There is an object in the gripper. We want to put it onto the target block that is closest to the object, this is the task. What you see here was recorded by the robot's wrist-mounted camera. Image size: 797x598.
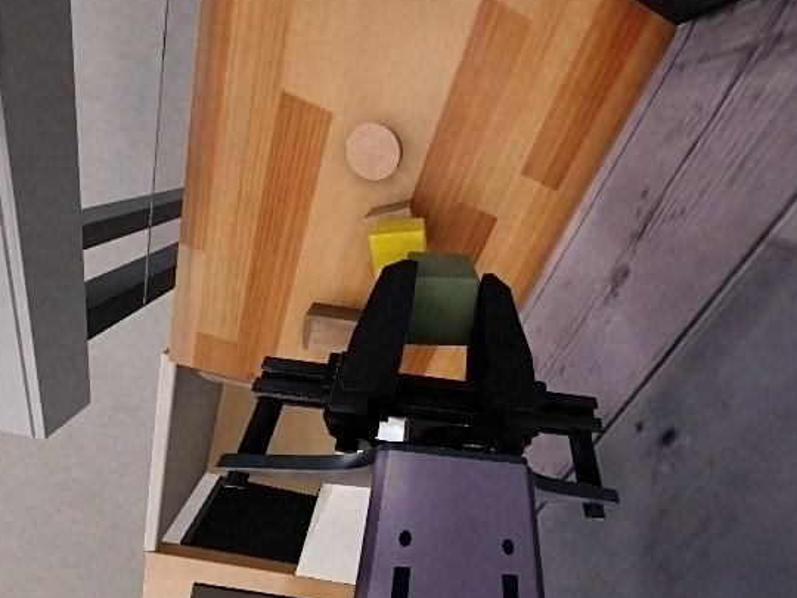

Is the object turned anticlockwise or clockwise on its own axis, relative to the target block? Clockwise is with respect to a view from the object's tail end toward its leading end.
clockwise
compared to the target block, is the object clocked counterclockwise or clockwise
clockwise
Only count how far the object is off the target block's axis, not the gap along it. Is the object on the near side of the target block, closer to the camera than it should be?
Yes
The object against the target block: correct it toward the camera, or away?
away
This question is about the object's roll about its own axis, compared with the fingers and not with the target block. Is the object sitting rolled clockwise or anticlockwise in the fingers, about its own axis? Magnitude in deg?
6.8° anticlockwise
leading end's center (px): (437, 282)
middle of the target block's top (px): (399, 259)
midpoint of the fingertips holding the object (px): (440, 288)
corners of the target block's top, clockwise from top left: (368, 235), (423, 230), (428, 281), (376, 286)
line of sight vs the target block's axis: 20.9°
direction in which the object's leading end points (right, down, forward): [-0.03, -0.42, 0.91]
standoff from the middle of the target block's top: 30.7 mm
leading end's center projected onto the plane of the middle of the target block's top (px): (435, 258)
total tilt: 0.5°
